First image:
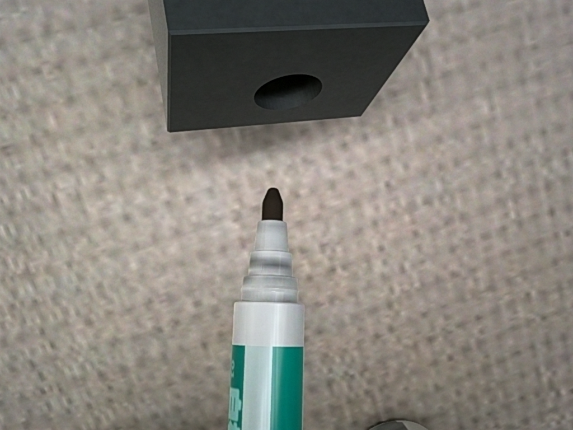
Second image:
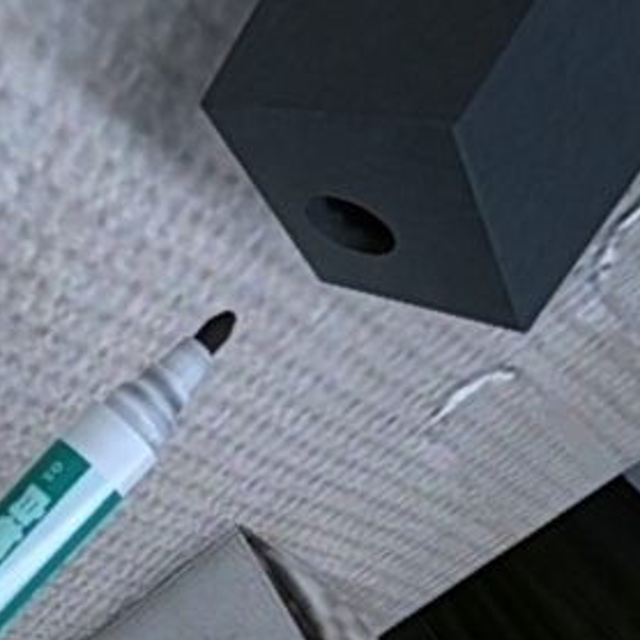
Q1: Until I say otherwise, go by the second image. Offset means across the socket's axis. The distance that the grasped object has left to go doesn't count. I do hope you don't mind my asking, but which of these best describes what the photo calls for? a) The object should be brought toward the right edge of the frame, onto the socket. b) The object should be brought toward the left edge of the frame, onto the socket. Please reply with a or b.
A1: a
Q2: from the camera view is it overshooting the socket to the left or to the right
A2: to the left
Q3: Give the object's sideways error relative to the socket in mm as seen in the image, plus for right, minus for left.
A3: -9 mm
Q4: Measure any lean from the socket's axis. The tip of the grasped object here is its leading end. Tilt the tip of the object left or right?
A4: Left
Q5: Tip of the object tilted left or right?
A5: Right
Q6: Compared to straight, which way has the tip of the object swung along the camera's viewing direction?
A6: Away from the camera
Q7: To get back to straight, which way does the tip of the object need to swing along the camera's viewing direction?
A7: Toward the camera
